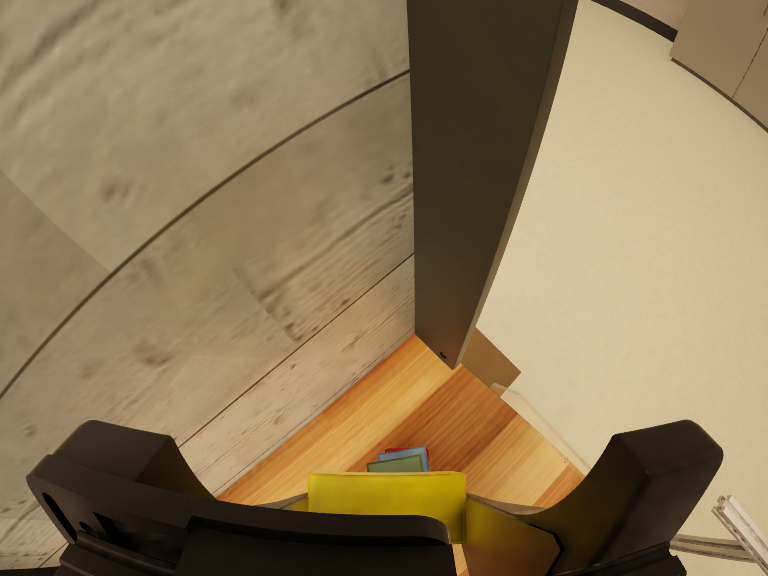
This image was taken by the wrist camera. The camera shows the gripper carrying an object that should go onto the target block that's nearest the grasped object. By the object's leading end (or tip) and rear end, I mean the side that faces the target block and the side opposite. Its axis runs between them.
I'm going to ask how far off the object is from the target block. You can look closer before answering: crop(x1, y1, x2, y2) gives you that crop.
crop(290, 366, 500, 576)
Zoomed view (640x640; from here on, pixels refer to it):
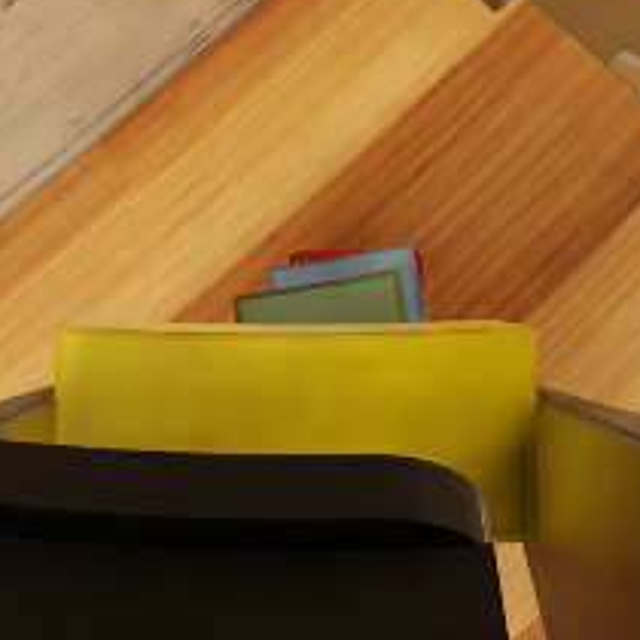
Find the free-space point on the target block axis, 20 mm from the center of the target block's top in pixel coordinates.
[323, 371]
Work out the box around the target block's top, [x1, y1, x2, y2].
[231, 268, 428, 456]
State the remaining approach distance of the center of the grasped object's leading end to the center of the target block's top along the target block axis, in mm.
Hard to tell when looking along the axis: roughly 18 to 40 mm. A side view would settle it.
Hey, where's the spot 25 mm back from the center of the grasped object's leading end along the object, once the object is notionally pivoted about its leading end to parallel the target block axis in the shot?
[279, 437]
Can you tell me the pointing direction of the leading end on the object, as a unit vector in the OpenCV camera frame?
[-0.01, 0.43, 0.90]
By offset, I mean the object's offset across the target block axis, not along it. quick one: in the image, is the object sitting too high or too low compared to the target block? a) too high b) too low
b
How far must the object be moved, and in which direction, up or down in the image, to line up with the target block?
6.8 mm up
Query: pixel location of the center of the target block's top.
[328, 364]
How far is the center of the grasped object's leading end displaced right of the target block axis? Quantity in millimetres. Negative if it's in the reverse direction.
-4.1
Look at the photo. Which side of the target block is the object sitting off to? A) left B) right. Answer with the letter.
A
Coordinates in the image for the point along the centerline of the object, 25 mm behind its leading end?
[295, 441]
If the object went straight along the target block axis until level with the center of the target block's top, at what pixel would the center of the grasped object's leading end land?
[304, 402]
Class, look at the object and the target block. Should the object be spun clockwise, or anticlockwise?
anticlockwise
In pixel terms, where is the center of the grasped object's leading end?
[293, 418]
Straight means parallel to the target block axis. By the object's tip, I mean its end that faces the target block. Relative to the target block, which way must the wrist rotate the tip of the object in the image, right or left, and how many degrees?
Right, 5 degrees
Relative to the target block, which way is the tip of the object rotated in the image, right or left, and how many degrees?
Left, 5 degrees
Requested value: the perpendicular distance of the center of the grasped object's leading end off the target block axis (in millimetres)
7.9 mm
